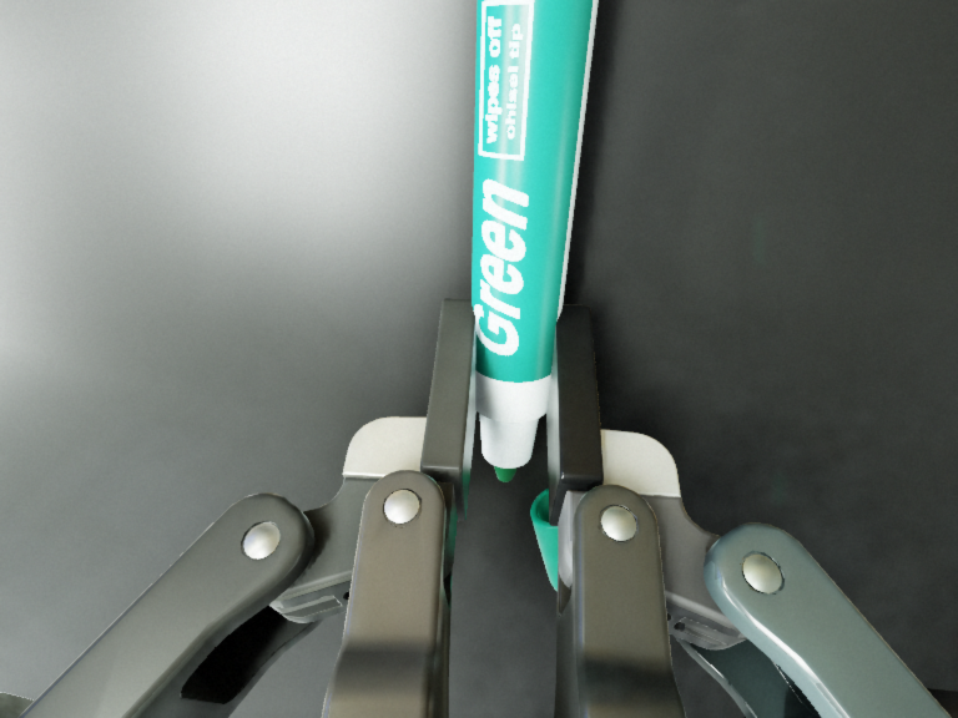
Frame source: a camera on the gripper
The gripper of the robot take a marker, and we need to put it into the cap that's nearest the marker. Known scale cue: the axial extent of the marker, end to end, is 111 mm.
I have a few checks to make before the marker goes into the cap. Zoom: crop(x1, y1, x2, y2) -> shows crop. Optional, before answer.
crop(340, 350, 640, 650)
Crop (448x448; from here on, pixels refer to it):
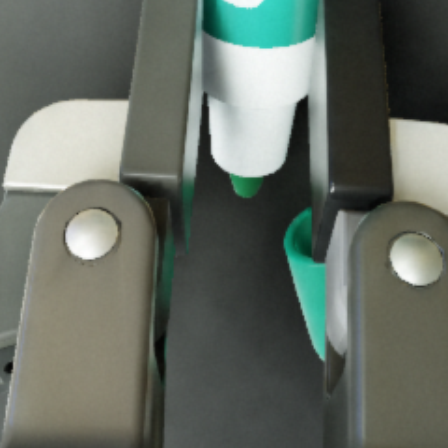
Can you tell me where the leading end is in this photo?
(245, 191)
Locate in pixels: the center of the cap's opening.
(331, 229)
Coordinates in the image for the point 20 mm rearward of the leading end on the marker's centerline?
(253, 82)
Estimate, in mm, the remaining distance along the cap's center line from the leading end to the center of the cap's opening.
13 mm
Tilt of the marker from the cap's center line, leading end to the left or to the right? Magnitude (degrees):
22° left
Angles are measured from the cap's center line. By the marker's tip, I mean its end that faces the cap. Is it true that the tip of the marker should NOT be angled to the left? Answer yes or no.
yes
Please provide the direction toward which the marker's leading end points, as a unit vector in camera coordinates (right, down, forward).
[-0.03, 0.89, 0.46]
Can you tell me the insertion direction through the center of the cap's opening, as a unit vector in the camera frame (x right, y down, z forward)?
[0.37, 0.86, 0.36]
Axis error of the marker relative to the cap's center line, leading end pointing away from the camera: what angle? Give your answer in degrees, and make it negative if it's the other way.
9
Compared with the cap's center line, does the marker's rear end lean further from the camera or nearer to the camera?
nearer
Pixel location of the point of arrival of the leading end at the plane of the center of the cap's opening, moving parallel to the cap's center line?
(273, 254)
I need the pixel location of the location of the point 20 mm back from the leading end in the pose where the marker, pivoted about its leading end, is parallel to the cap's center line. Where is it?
(198, 85)
